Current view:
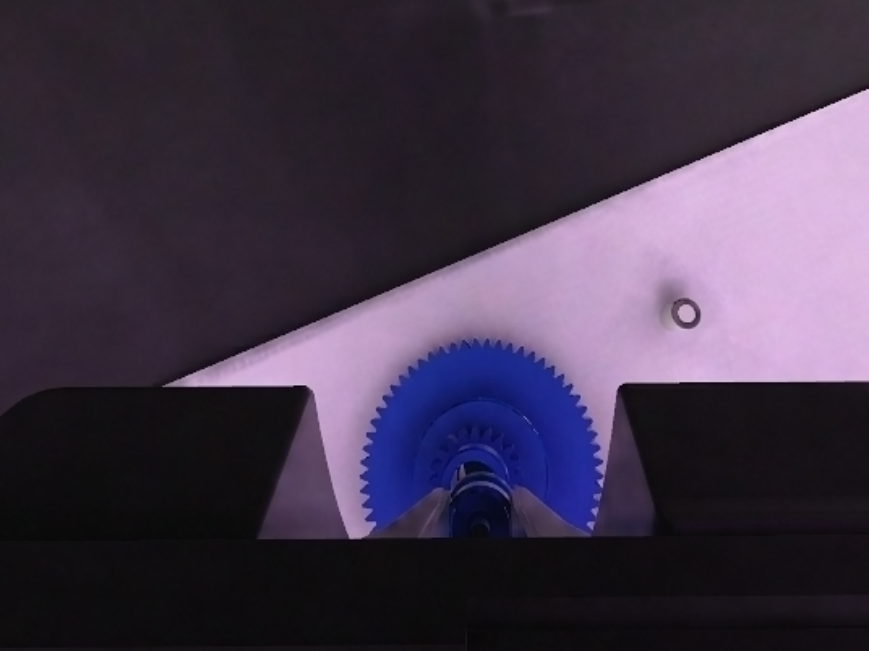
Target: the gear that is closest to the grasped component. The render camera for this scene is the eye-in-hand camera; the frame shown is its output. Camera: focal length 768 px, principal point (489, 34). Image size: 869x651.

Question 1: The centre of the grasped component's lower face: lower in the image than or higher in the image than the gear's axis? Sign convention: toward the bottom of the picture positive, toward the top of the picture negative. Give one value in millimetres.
+2.5
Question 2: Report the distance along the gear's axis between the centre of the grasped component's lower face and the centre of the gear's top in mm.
Hard to tell from nearly end-on: probably 4 to 24 mm. A side view would settle it.
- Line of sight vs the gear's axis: 7°
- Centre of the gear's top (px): (473, 487)
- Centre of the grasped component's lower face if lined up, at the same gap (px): (470, 498)
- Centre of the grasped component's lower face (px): (481, 513)
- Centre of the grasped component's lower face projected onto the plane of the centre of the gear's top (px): (483, 500)
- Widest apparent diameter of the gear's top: 81 px
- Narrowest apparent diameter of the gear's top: 69 px
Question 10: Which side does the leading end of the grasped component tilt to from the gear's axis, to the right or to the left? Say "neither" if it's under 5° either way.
neither
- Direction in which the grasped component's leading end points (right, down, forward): [0.00, 0.40, 0.92]
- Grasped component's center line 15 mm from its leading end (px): (480, 528)
